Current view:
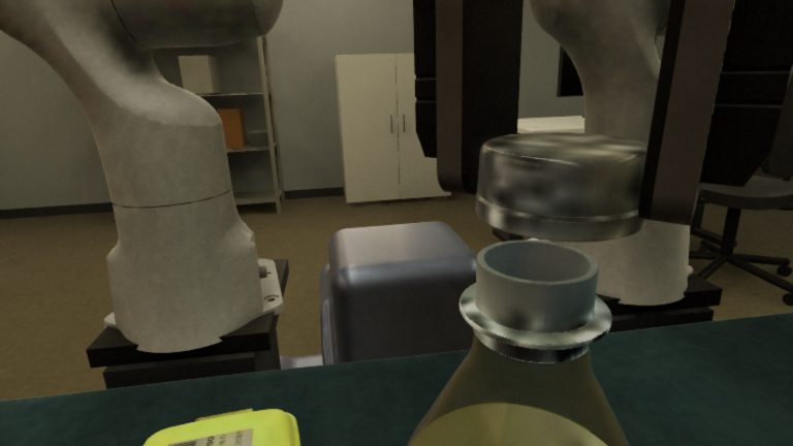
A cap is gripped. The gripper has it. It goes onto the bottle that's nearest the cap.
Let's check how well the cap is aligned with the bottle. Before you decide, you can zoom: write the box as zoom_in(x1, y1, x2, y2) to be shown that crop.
zoom_in(430, 90, 780, 440)
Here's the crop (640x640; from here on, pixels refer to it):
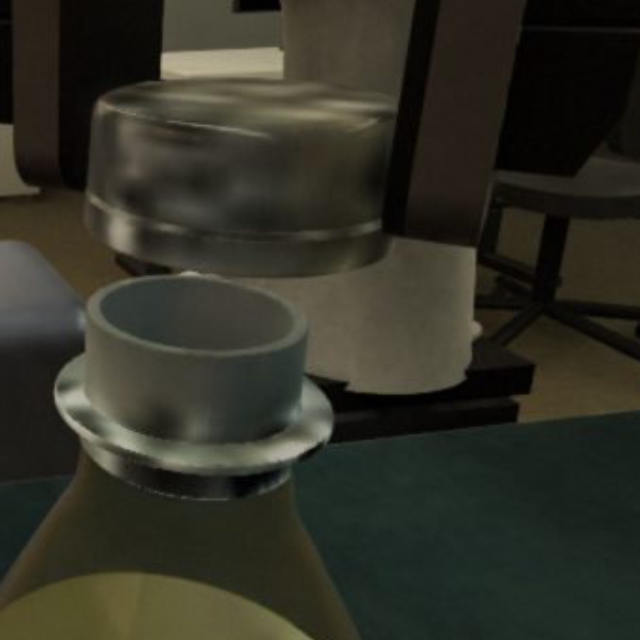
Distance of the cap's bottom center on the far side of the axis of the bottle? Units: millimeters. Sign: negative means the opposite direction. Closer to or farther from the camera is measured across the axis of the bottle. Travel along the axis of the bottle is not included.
-13.2
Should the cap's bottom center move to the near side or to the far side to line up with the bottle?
far side
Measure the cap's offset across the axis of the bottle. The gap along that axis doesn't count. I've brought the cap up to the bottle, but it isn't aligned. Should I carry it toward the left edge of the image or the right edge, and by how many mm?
The left edge, 3.2 mm
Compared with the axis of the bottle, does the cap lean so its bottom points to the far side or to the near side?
far side
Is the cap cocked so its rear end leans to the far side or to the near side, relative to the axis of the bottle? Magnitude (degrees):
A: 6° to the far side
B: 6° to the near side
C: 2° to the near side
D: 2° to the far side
C
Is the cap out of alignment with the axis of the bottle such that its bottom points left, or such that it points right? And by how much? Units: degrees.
left, 1°
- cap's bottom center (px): (231, 225)
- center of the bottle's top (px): (194, 308)
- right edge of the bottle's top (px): (310, 318)
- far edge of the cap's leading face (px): (231, 187)
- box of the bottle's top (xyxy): [86, 273, 309, 353]
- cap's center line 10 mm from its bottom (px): (240, 122)
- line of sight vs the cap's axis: 72°
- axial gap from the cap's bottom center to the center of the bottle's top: 14.0 mm
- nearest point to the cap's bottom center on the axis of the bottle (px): (201, 192)
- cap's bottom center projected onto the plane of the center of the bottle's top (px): (221, 358)
